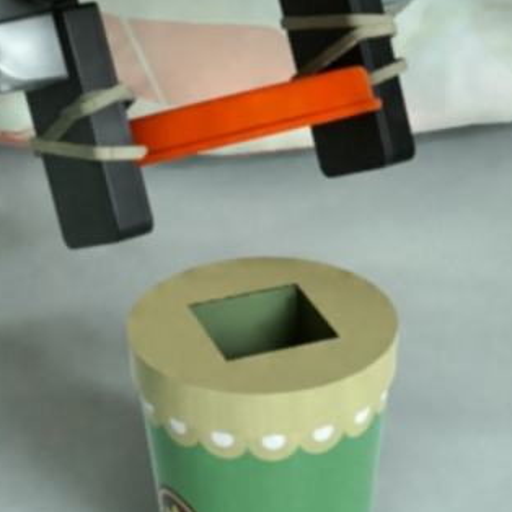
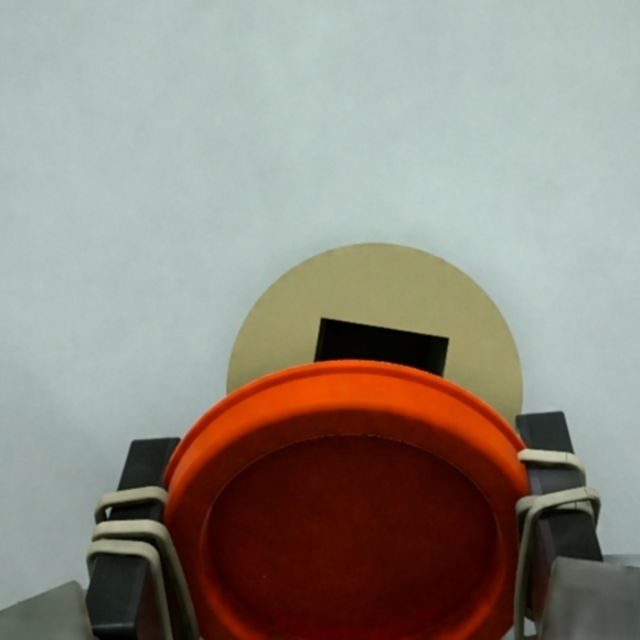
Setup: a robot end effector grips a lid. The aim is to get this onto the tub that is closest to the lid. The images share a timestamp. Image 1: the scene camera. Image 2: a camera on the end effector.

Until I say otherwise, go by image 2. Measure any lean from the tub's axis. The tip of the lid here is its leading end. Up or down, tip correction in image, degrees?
Down 27°
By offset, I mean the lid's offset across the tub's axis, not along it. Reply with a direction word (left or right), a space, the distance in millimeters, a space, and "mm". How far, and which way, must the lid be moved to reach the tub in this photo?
right 3.1 mm
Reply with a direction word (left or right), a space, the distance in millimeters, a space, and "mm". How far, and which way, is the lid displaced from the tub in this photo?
left 3.1 mm
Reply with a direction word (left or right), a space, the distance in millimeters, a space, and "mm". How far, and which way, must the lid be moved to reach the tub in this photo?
right 3.1 mm
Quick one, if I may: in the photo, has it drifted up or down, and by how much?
Down, 14.4 mm
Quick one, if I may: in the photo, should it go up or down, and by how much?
Up, 14.4 mm
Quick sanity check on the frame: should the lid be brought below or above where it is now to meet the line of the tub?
Above
